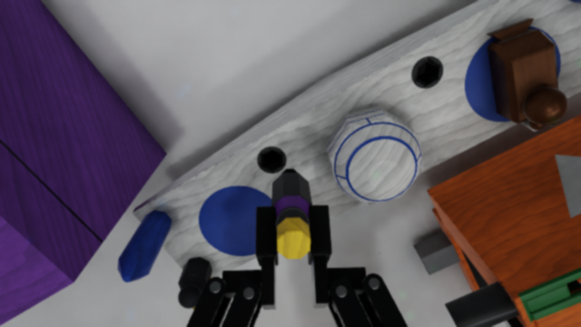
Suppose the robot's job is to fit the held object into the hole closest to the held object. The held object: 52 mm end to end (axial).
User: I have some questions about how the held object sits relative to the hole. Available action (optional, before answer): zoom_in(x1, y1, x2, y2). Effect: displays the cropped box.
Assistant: zoom_in(220, 120, 330, 230)
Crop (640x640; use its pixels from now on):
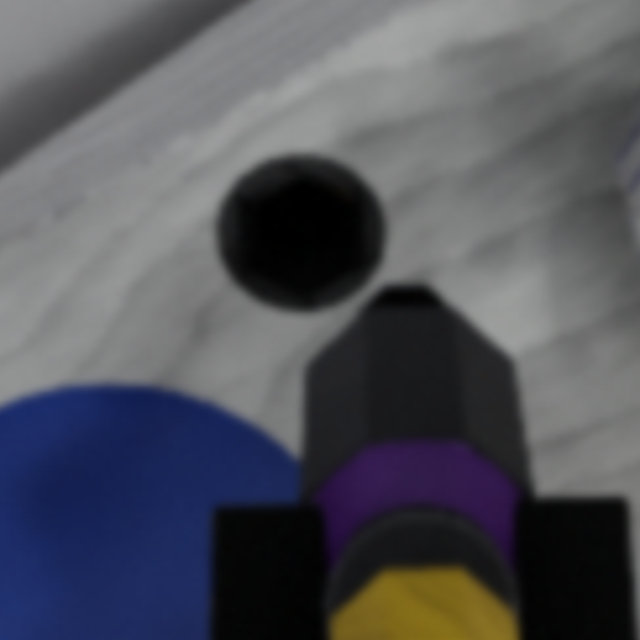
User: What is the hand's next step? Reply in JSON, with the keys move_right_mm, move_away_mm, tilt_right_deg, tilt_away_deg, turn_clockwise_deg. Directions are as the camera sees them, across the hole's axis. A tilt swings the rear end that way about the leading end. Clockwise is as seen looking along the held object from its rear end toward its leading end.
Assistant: {"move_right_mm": -8.0, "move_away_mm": 2.0, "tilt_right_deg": 0, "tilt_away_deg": 1, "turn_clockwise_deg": 0}
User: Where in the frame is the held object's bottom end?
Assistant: [405, 317]
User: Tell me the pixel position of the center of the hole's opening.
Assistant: [301, 234]
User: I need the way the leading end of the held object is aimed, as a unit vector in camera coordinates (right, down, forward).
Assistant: [-0.02, -0.38, 0.92]
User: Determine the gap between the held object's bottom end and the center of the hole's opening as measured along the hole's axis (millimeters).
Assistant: 20.4 mm
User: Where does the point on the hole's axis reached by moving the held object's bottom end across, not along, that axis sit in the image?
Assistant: [297, 343]
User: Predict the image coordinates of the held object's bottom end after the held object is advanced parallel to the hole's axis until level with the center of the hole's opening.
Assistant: [398, 210]
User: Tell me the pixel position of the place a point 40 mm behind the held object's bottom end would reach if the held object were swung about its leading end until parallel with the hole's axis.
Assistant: [425, 620]
